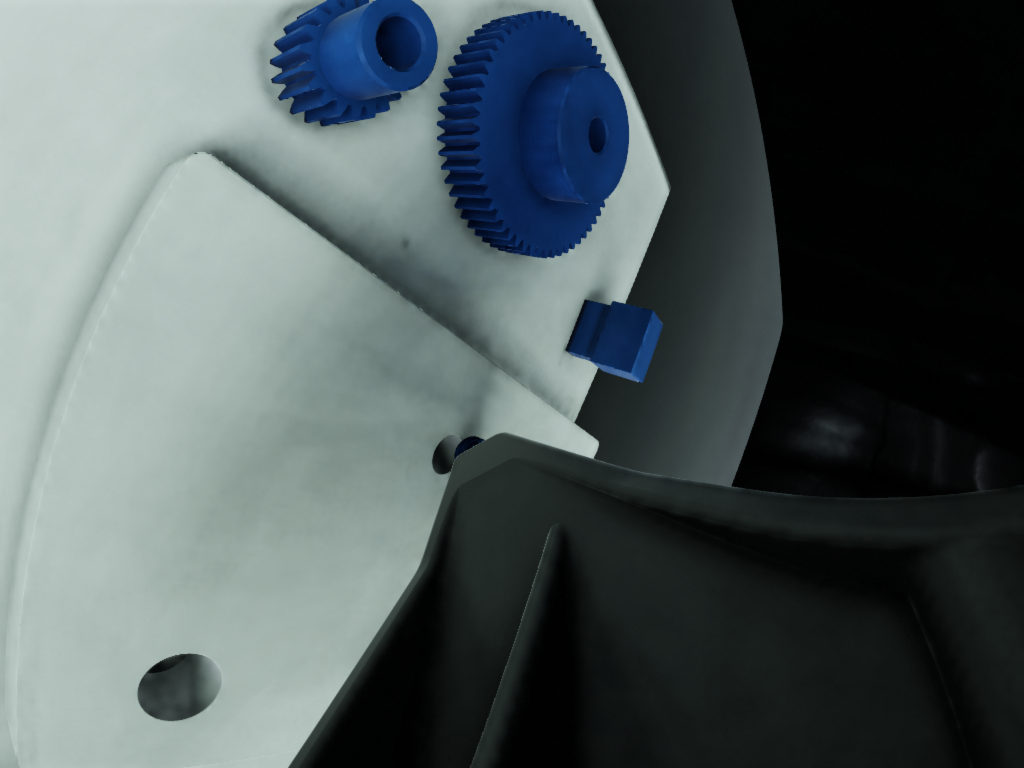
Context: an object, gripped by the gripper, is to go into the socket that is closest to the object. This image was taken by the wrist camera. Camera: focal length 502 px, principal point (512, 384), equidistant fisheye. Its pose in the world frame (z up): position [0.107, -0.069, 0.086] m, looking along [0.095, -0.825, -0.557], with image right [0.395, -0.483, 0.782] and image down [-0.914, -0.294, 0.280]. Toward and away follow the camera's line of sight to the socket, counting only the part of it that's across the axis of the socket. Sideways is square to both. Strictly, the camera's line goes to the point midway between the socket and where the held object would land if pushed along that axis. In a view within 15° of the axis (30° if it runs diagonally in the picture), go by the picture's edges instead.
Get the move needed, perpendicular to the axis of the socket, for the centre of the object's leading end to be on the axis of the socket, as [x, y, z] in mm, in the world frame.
[-2.0, 4.1, 0.0]
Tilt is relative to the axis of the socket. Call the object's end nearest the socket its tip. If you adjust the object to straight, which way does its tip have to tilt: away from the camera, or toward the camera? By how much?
Toward the camera, 25 degrees
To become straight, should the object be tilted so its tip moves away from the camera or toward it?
It should be tilted so its tip moves toward the camera.
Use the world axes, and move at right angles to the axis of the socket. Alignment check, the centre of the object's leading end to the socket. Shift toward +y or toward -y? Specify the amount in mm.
+y, 4.1 mm
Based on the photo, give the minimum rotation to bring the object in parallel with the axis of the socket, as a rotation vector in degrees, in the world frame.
[24, -2, 0]
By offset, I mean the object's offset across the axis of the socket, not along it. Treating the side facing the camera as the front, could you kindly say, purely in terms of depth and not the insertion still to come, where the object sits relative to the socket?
Behind it
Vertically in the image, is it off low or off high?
High
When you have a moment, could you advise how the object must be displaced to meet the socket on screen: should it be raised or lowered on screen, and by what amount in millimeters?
Lowered, 2.4 mm
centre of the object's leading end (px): (470, 453)
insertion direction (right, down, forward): [-0.78, -0.28, 0.56]
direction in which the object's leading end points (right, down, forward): [-0.52, -0.11, 0.85]
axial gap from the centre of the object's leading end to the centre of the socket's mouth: 2.3 mm
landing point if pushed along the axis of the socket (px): (462, 449)
